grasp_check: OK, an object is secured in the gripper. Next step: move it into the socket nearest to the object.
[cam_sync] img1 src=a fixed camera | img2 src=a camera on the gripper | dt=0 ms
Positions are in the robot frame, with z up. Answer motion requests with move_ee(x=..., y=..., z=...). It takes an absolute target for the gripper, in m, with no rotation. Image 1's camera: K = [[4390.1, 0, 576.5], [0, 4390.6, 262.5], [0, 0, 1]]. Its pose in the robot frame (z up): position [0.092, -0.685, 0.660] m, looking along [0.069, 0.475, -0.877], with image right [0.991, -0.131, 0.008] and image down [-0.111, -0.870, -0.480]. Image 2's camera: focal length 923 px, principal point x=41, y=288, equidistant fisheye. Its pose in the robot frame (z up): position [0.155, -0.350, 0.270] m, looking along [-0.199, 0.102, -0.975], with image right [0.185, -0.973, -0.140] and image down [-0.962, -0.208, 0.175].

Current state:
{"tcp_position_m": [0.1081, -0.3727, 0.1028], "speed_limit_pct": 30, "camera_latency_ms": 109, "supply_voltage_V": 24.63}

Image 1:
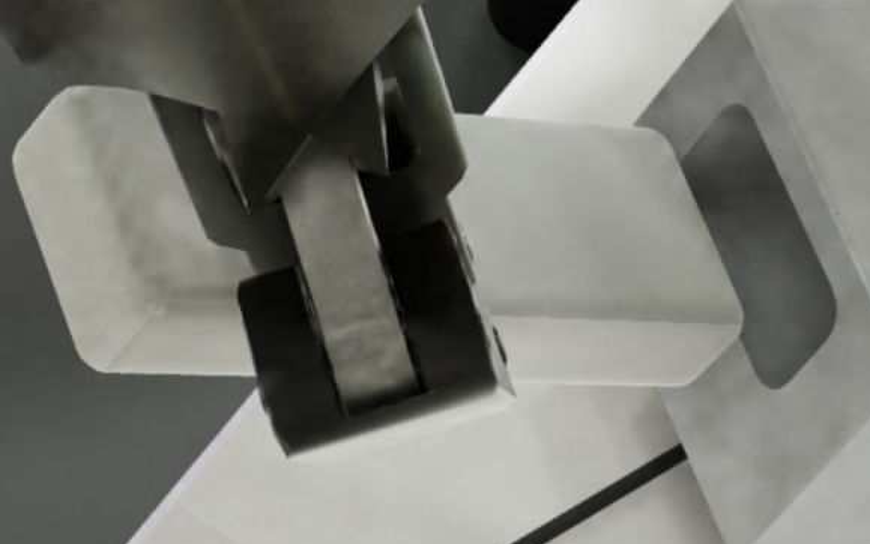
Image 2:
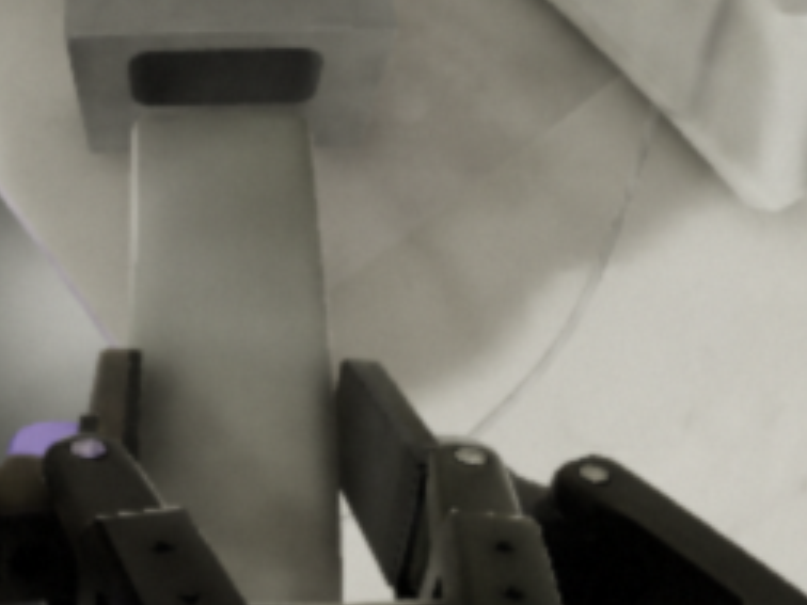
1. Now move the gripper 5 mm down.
move_ee(x=0.1081, y=-0.3727, z=0.0978)

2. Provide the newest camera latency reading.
109 ms
